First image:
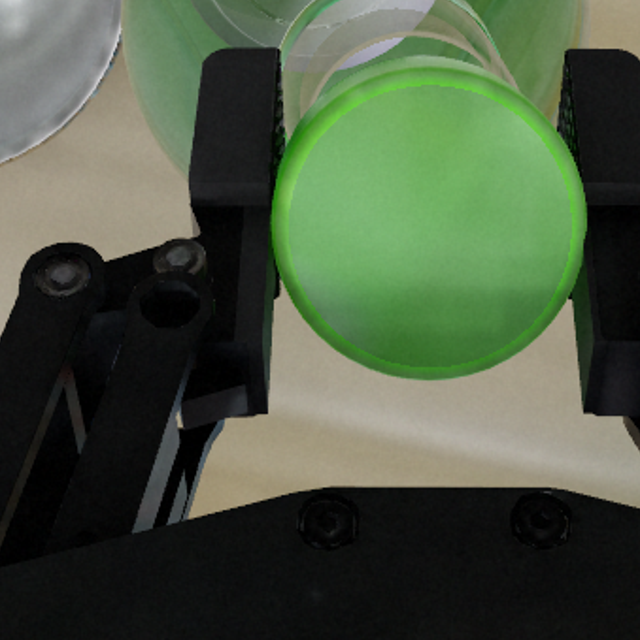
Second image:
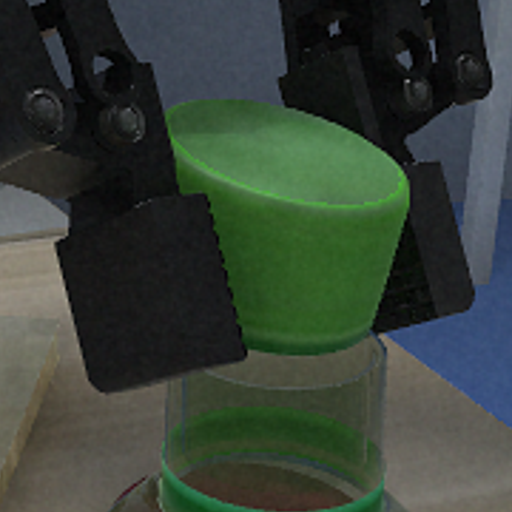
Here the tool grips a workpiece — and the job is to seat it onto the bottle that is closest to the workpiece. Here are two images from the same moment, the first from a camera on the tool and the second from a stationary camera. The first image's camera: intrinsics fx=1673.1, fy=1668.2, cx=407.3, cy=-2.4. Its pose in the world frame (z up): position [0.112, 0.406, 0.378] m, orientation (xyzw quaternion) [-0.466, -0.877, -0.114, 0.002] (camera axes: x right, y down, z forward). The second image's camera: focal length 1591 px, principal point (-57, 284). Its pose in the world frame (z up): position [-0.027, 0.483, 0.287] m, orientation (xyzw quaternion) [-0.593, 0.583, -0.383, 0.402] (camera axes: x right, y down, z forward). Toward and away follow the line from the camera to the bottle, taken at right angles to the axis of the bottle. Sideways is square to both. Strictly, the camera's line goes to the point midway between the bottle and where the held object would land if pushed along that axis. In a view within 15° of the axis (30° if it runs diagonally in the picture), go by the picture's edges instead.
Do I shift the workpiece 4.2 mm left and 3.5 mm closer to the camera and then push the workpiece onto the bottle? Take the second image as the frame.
No. That move goes the wrong way. Tilt the workpiece's tail end 12° left and 4° farther from the camera, pivoting on its leading end. Move the workpiece 4.2 mm right and 3.5 mm closer to the camera. Then guide it straight on.
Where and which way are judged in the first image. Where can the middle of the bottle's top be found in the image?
(410, 135)
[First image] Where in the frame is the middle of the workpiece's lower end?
(422, 201)
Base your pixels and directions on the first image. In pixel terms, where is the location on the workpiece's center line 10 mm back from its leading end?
(424, 213)
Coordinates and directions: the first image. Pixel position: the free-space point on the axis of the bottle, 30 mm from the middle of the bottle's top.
(449, 230)
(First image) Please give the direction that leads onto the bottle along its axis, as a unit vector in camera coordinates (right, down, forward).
[-0.11, -0.20, 0.97]
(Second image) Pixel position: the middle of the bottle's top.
(277, 345)
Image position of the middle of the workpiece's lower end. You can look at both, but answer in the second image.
(244, 286)
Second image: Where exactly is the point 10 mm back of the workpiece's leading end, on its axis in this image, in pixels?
(268, 211)
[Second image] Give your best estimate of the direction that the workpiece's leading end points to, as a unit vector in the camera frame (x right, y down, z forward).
[-0.18, 0.86, 0.48]
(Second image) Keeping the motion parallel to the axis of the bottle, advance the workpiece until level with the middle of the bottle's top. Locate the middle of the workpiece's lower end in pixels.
(241, 330)
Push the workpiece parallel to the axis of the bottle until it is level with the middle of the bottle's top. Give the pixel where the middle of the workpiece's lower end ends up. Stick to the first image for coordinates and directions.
(415, 184)
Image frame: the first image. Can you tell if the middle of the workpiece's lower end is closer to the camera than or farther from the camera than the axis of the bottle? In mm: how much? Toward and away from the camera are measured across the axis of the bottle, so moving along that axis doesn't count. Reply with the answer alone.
5.3 mm farther
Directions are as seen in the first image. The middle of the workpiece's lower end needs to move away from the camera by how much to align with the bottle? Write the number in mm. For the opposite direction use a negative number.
-5.3
